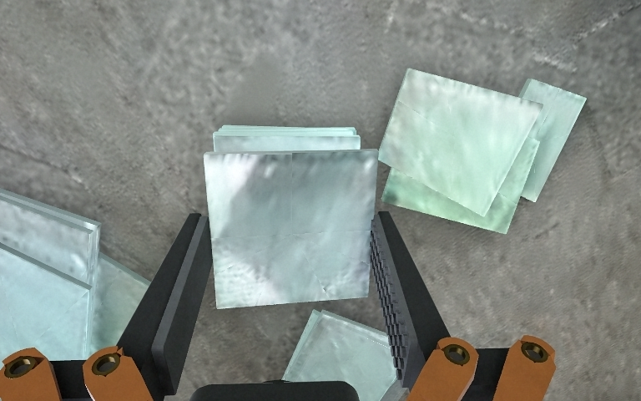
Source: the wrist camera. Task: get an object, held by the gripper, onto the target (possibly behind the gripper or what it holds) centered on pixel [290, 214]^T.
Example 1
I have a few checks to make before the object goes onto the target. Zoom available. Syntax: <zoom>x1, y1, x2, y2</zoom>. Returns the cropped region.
<zoom>140, 70, 450, 380</zoom>
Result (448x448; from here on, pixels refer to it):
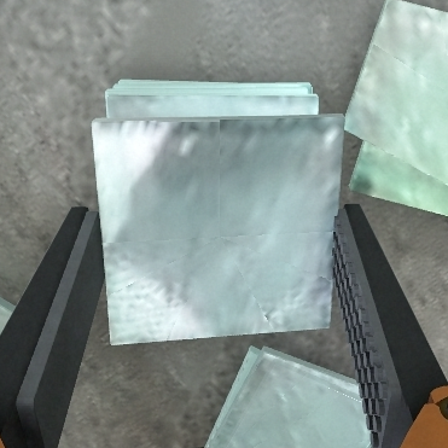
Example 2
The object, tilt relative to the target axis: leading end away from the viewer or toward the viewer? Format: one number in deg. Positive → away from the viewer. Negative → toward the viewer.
-3
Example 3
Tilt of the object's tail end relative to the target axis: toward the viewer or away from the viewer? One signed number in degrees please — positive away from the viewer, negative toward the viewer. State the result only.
+3
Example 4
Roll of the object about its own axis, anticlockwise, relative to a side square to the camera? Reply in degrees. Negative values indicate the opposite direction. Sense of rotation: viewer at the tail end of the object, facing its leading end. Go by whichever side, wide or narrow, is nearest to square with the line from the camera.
+3
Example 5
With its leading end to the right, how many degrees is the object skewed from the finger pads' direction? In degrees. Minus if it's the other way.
0
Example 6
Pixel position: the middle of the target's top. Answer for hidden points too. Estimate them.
(217, 208)
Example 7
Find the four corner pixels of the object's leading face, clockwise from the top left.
(91, 113), (343, 114), (327, 332), (112, 335)
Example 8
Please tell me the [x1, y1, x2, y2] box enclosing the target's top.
[105, 94, 324, 311]
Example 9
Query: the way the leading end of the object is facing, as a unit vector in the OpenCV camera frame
[-0.04, -0.38, 0.92]
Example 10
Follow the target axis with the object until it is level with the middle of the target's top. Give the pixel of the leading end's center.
(220, 209)
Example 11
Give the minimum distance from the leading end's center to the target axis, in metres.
0.0008 m
